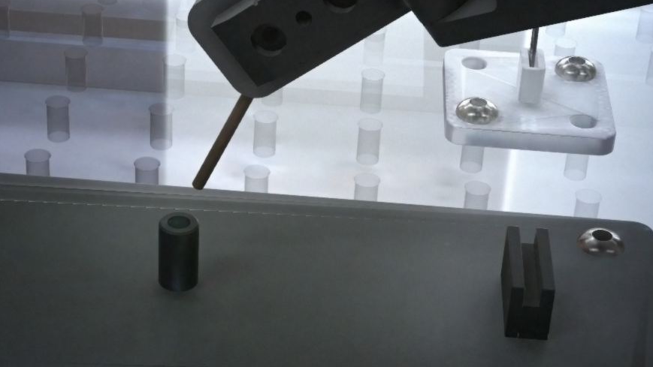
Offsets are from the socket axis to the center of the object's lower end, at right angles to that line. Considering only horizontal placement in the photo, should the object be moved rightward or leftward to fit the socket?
It should be moved leftward.
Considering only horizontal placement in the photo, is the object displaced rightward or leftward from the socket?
It's displaced rightward.
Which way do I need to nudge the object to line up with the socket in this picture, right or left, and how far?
Left, 3 mm
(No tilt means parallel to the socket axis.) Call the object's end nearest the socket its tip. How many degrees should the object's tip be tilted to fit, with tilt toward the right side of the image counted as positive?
23°
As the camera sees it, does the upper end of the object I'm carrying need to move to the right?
No
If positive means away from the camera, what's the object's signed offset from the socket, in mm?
+7 mm
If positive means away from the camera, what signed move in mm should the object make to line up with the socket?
-7 mm
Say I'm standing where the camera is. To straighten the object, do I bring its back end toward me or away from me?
Away
